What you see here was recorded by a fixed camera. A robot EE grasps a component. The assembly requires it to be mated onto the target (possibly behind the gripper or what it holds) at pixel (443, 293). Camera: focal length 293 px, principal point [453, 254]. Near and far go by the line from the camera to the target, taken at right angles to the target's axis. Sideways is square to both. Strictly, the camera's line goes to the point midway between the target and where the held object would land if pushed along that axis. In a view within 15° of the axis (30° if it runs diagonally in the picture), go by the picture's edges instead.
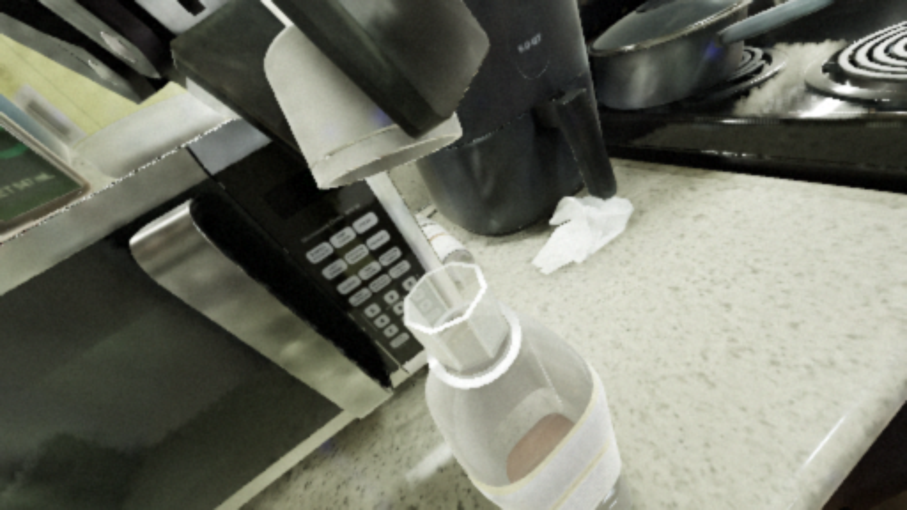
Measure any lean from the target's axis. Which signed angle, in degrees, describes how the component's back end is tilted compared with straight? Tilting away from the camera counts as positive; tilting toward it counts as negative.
+19°

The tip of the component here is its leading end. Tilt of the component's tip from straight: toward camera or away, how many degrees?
Toward, 19°

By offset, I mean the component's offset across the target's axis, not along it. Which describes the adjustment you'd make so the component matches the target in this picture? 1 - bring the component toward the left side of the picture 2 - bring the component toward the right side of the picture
1

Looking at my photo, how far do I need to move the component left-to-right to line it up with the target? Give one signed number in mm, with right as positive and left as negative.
-6 mm

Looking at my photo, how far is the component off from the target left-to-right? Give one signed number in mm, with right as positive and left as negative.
+6 mm

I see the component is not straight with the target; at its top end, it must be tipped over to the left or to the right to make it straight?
It must be tipped to the left.

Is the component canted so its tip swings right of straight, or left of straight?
Left
